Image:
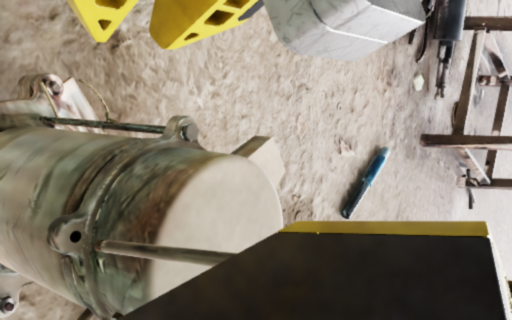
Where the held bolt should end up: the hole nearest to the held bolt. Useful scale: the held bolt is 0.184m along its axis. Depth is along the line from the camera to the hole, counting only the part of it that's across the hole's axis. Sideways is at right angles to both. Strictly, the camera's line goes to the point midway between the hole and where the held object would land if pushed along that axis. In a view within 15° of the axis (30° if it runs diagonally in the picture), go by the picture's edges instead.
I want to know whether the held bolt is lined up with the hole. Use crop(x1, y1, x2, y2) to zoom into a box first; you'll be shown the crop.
crop(30, 190, 160, 320)
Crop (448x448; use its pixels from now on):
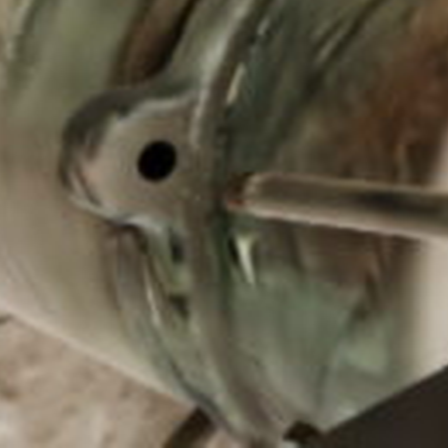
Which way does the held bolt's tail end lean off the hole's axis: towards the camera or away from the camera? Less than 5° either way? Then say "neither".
towards
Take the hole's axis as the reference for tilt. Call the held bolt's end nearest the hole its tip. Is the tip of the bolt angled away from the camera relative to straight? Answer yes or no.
yes
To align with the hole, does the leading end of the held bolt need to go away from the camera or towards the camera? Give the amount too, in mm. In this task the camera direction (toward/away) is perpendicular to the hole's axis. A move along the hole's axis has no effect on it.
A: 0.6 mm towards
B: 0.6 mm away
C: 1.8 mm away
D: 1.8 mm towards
C
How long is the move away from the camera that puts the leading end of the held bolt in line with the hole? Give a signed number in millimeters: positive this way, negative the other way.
+1.8
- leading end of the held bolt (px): (236, 190)
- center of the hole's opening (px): (157, 160)
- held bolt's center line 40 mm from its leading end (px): (396, 209)
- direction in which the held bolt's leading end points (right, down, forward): [-0.68, 0.07, 0.73]
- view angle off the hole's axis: 33°
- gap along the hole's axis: 21.9 mm
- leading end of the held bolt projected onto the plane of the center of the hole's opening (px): (146, 157)
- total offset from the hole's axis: 1.8 mm
